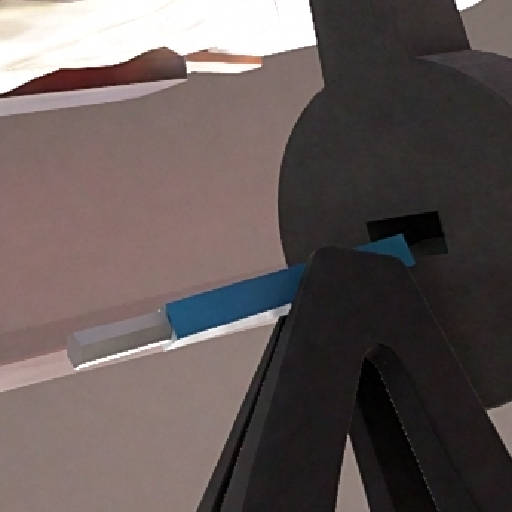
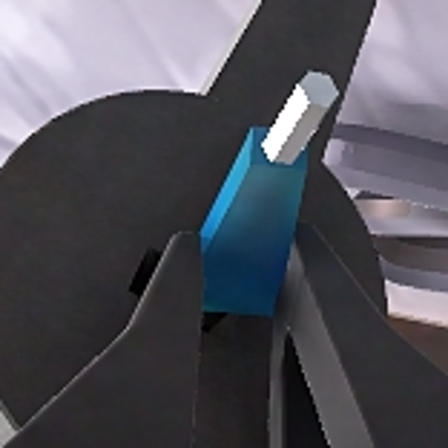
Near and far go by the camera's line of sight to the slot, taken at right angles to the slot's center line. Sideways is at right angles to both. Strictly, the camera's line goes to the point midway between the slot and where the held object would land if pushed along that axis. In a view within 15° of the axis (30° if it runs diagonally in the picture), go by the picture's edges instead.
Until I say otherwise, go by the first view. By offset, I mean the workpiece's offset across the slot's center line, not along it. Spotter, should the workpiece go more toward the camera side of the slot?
No

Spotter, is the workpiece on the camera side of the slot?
Yes

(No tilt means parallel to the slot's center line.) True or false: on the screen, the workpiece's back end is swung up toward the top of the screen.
True

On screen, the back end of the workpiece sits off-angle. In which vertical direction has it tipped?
Up

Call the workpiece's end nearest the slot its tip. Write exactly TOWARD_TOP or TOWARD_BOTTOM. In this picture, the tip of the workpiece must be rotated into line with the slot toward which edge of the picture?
TOWARD_TOP

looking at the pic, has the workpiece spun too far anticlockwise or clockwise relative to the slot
anticlockwise

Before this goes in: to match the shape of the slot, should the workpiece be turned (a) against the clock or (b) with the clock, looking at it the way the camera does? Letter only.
b

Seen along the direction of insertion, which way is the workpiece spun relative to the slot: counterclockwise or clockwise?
It's spun counterclockwise.

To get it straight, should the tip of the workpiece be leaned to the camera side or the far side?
Lean it 11° to the far side.

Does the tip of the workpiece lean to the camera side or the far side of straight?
It leans to the camera side, by 11°.

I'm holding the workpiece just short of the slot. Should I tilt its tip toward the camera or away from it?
Away from the camera.

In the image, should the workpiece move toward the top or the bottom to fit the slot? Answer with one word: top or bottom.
top

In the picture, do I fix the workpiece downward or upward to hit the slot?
Fix it upward in the picture.

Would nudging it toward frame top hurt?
No
